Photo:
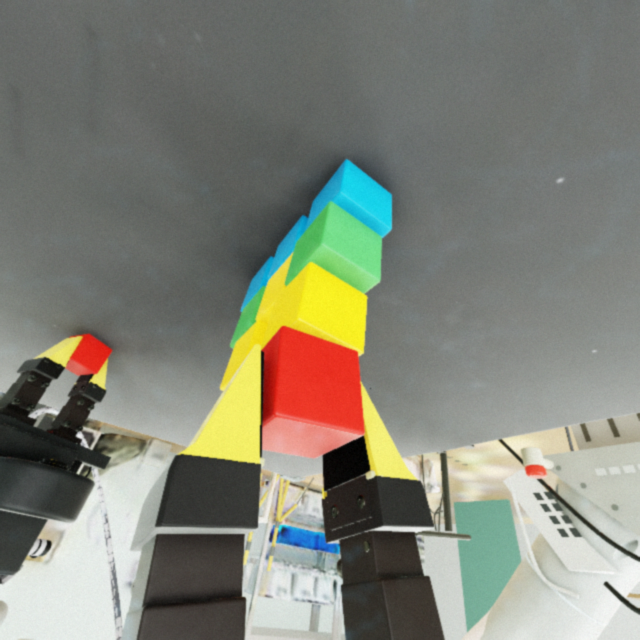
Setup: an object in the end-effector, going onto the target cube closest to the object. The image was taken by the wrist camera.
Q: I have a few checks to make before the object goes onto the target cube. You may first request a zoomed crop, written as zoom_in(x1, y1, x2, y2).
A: zoom_in(160, 240, 370, 450)
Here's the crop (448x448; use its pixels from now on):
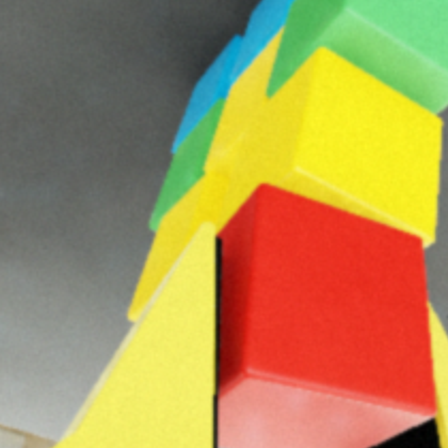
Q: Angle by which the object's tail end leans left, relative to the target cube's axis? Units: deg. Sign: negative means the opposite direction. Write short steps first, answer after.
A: Leading end at (301, 251)
20 mm back along its center line: (297, 363)
If it were straight, that would be at (279, 362)
The difference has a component of 17.4 px right
At about 6.54 px/mm, that's 17.4 / 6.54 = 2.7 mm
Its tail end leans asin(2.7 / 20) = 8° that way, so its leading end points left
So: -8
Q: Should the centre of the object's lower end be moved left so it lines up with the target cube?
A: no
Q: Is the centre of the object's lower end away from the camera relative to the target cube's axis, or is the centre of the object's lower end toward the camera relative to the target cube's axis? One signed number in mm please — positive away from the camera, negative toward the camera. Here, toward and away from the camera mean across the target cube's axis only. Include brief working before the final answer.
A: Leading end at (301, 251), target cube at (319, 241)
Gap along the axis ≈ 5.5 mm
Pushed straight on, it lands at (307, 224)
Its miss has a component of 14.5 px toward the camera
Scale that way ≈ 2.98 px/mm
Offset = 14.5 / 2.98 = 4.9 mm
So: -4.9
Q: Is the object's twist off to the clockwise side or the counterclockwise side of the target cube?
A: counterclockwise
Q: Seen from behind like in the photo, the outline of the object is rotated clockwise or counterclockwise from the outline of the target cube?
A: counterclockwise
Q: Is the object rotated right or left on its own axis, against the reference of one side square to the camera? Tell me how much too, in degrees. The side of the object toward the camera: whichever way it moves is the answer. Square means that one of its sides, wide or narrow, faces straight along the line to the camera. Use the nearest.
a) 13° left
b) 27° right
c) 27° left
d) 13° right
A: b
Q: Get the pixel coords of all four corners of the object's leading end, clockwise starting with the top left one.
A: (260, 177), (425, 234), (333, 306), (186, 266)
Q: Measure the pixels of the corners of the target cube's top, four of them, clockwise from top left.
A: (209, 239), (292, 167), (438, 243), (340, 298)
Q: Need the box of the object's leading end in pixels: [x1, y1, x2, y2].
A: [186, 177, 425, 306]
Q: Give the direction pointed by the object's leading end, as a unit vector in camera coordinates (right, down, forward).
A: [0.00, -0.79, 0.62]
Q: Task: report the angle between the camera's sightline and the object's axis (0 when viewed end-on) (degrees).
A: 59
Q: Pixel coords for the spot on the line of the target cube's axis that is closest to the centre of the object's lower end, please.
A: (314, 267)
